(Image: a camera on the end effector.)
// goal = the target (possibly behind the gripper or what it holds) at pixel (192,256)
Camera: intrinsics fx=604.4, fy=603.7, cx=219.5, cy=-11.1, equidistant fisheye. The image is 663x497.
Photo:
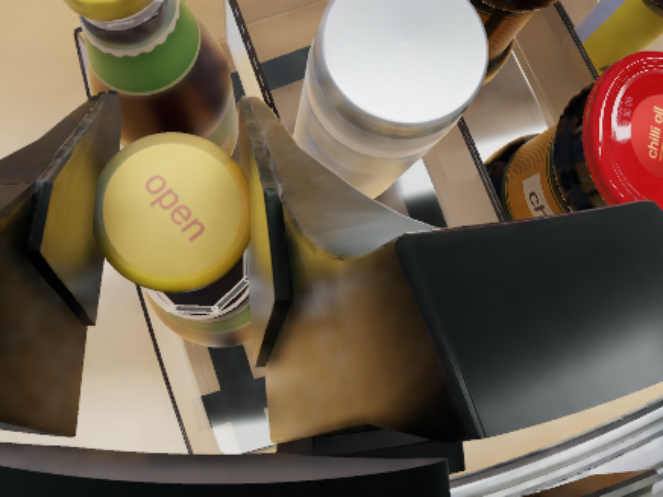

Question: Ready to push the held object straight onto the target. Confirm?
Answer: Not yet. Swing the held object's back end 5 degrees to the left, pivoting on its leading end. Shift the held object 0.37 cm to the right and 0.82 cm toward the bottom of the picture. Then guide it straight on.
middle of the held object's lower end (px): (174, 218)
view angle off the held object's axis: 8 degrees
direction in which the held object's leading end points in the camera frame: [-0.03, 0.49, 0.87]
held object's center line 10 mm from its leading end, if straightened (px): (167, 212)
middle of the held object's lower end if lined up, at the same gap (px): (190, 255)
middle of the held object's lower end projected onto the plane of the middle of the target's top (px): (175, 219)
